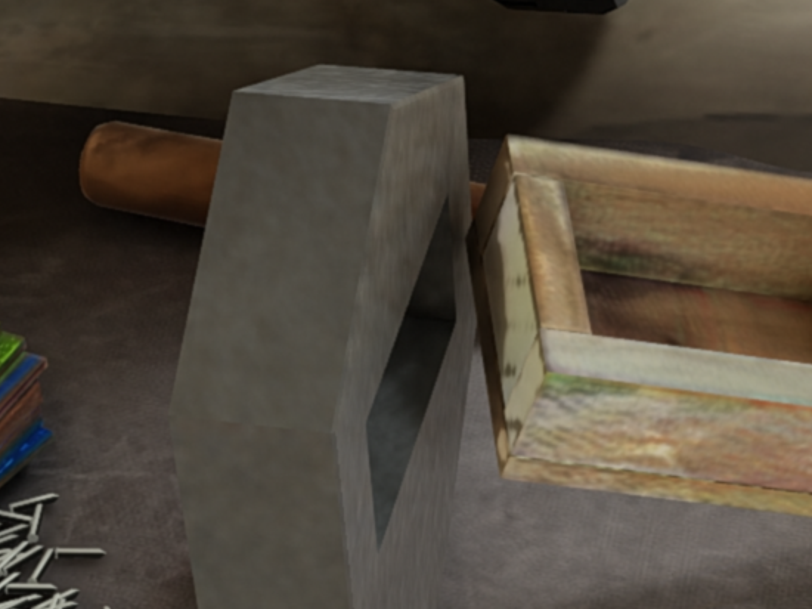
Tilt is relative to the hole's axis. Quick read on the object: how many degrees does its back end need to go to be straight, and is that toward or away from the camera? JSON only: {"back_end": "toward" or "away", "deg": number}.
{"back_end": "toward", "deg": 26.4}
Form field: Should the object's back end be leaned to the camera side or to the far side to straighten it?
The back end should be leaned 26.4° to the camera side.
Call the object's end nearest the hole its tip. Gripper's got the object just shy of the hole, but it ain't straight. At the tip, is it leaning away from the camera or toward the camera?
Toward
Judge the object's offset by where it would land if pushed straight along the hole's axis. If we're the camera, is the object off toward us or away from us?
away from us
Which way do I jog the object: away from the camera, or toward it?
toward
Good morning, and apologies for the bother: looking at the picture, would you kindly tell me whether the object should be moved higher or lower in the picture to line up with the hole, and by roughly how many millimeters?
Lower, by 18.2 mm
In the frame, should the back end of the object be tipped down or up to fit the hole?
up
